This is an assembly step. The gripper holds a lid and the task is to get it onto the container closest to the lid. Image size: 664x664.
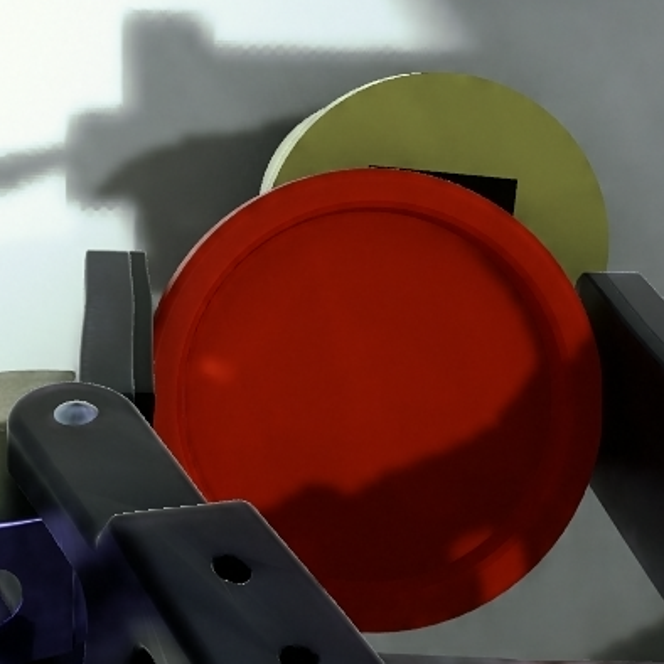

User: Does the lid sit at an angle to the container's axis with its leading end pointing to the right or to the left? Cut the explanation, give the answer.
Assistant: left
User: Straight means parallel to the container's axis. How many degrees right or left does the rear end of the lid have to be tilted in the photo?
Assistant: 2° left.
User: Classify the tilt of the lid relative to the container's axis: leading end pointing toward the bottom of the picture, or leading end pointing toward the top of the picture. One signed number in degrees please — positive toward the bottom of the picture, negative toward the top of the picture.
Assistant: 6
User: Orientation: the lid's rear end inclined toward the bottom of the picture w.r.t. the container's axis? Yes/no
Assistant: no
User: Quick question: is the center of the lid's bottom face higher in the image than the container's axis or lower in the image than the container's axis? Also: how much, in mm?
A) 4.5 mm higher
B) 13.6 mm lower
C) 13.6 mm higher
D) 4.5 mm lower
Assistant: B
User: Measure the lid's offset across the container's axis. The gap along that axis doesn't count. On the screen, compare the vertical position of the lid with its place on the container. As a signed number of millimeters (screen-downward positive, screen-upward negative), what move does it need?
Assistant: -13.6 mm
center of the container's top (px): (434, 246)
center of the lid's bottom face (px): (362, 392)
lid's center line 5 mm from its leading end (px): (371, 397)
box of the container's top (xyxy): [260, 71, 609, 417]
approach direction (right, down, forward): [0.01, -0.07, 1.00]
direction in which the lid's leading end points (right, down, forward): [-0.03, 0.04, 1.00]
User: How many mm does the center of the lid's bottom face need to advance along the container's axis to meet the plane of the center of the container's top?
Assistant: Unclear when looking along the axis: probably 23 to 43 mm. A look from the side would help.
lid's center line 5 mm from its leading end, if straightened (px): (369, 402)
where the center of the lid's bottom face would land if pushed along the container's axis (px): (330, 347)
